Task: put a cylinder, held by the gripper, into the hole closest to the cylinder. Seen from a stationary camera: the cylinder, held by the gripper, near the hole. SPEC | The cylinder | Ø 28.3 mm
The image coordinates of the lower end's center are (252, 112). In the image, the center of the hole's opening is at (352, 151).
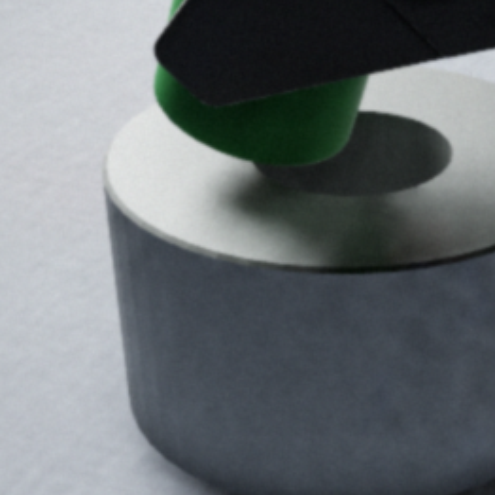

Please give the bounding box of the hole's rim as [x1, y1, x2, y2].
[250, 110, 452, 196]

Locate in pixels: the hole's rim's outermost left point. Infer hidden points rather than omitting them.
(250, 153)

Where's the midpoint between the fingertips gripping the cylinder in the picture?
(211, 38)

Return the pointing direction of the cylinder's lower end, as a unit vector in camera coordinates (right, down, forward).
[-0.36, 0.76, 0.53]

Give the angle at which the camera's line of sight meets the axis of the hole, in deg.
65°

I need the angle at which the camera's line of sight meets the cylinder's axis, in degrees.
60°

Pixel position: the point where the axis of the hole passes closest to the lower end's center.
(351, 110)

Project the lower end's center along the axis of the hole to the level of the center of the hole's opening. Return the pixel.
(254, 153)

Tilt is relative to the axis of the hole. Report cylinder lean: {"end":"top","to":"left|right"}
{"end":"top","to":"right"}

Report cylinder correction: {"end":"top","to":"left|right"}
{"end":"top","to":"left"}

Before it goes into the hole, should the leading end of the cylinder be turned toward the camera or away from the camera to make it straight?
toward

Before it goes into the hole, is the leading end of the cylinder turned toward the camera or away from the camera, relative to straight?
away
